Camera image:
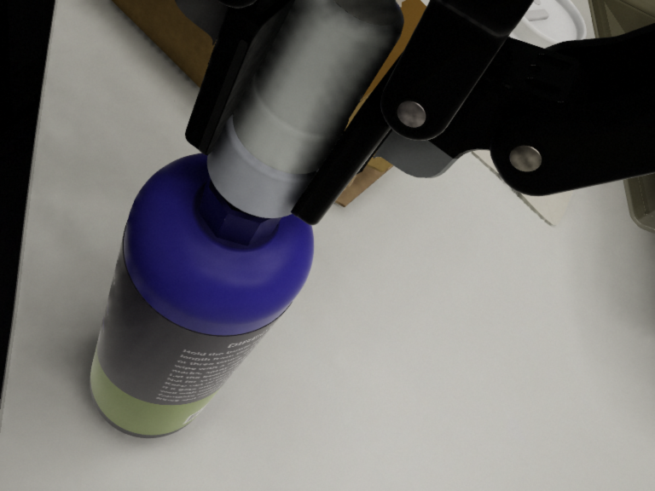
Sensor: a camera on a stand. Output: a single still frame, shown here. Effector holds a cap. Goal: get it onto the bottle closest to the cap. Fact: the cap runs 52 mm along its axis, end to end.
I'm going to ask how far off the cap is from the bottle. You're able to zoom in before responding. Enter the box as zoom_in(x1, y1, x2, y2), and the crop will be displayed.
zoom_in(160, 0, 470, 310)
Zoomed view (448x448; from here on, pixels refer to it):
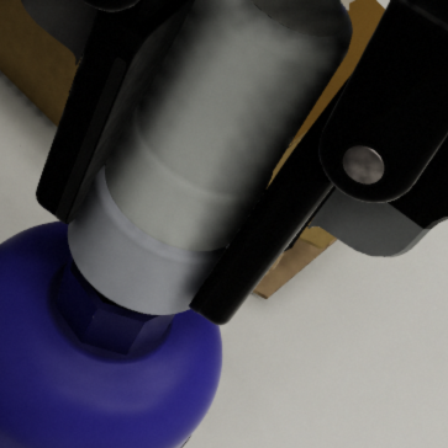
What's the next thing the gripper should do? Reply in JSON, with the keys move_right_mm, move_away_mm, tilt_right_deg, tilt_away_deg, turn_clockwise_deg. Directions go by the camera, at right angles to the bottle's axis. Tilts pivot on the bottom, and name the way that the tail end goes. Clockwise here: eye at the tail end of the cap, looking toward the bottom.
{"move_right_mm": -0.4, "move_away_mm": -2.9, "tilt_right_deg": -2, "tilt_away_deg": -5, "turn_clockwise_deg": 0}
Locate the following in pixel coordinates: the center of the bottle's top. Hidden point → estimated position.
x=130, y=268
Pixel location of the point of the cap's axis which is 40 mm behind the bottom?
x=249, y=64
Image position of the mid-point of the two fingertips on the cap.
x=159, y=229
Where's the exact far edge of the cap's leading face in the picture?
x=165, y=206
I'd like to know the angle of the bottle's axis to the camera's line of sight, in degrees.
38 deg
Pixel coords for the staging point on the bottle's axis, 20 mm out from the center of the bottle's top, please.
x=170, y=191
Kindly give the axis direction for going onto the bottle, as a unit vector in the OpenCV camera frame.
[-0.38, 0.47, 0.80]
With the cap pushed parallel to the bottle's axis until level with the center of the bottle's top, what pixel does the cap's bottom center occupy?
x=139, y=257
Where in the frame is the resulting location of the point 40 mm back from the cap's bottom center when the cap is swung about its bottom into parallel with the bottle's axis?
x=233, y=75
